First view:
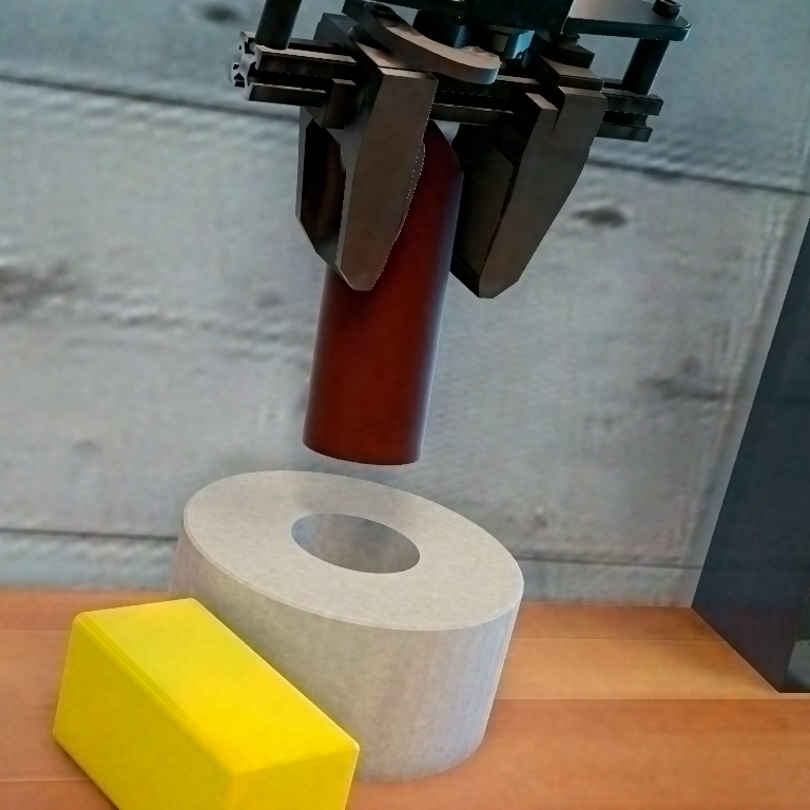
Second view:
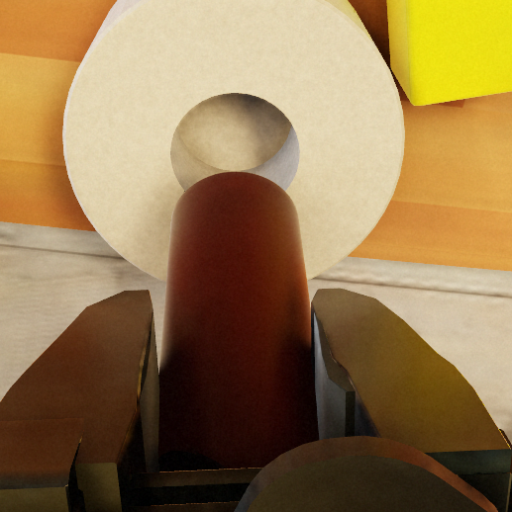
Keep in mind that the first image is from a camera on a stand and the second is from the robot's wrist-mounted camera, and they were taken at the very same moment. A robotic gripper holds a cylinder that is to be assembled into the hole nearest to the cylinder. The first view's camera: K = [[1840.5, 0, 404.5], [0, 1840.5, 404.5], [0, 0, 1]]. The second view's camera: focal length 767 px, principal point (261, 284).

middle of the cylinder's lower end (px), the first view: (361, 449)
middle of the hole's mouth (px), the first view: (355, 542)
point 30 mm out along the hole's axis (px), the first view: (385, 419)
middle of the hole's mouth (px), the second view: (235, 155)
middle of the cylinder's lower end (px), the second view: (235, 223)
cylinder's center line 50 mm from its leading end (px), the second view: (240, 408)
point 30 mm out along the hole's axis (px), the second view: (236, 217)
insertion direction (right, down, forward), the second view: [-0.04, -0.54, 0.84]
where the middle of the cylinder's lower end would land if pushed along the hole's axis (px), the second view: (234, 184)
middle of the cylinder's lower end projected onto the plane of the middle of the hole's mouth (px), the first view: (342, 528)
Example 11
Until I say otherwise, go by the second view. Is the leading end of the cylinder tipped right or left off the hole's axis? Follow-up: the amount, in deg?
0°
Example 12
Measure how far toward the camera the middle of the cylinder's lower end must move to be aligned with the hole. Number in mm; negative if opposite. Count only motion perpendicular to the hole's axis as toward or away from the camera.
+7
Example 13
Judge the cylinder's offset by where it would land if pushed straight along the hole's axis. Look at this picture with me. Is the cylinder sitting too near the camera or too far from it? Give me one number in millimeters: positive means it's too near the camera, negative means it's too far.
-7 mm
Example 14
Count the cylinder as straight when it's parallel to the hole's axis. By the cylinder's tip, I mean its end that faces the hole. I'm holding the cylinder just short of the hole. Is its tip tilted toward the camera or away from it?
Toward the camera.
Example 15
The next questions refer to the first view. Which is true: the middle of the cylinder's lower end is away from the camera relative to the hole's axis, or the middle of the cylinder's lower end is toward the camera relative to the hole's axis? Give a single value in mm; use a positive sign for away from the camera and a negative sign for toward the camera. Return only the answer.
+6
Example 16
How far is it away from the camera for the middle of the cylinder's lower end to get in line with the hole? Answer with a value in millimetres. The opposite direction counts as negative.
-6
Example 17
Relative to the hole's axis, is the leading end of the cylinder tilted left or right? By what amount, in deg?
right, 5°
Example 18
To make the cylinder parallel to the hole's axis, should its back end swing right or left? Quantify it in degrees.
right, 5°
